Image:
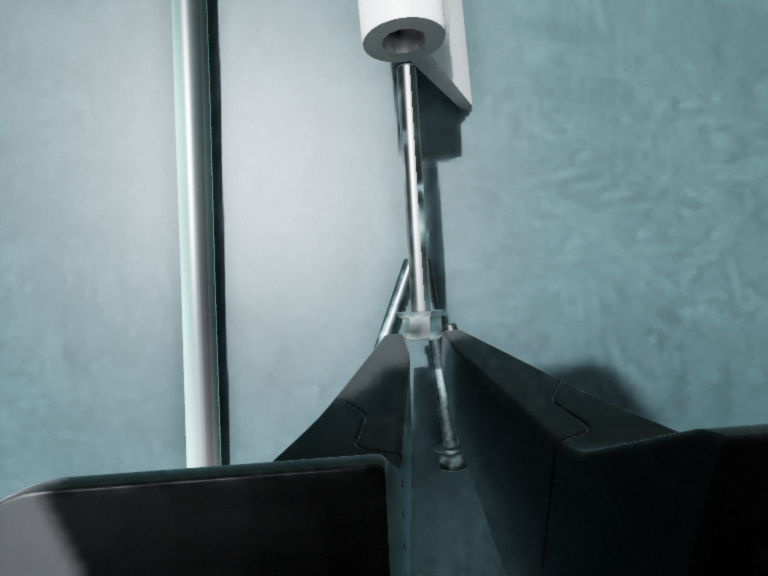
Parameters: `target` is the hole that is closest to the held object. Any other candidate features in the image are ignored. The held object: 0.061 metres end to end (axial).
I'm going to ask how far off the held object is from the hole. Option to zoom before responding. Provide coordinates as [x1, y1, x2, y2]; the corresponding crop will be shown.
[300, 0, 520, 220]
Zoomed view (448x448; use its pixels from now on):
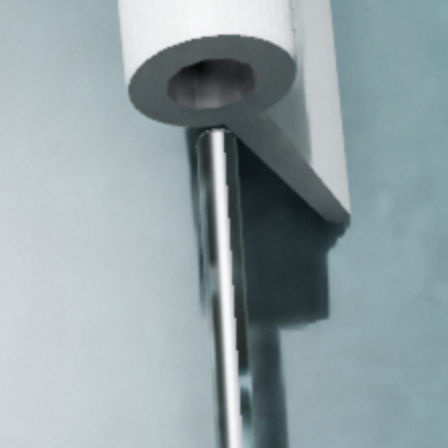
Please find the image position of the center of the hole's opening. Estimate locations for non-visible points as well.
(212, 84)
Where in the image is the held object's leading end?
(216, 136)
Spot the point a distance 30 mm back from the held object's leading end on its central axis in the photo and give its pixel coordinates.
(232, 408)
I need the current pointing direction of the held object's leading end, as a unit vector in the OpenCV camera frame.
[-0.06, -1.00, 0.03]
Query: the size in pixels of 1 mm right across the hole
9.5
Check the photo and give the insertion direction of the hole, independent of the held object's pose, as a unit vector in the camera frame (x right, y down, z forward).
[-0.09, -1.00, 0.03]
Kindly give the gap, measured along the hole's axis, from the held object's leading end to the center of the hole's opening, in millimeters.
4.0 mm
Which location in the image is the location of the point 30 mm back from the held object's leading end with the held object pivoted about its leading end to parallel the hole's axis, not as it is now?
(241, 408)
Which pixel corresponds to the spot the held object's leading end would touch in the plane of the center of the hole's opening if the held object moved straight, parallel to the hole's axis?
(212, 100)
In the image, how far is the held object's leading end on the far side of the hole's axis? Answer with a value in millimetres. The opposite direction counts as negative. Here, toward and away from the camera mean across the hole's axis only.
3.2
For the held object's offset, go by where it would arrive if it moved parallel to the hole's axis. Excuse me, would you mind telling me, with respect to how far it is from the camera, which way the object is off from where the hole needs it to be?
Too far from the camera
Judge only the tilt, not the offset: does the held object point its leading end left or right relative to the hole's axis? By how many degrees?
right, 1.8°
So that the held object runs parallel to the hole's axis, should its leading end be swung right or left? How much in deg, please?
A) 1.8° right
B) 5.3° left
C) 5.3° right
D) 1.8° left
D
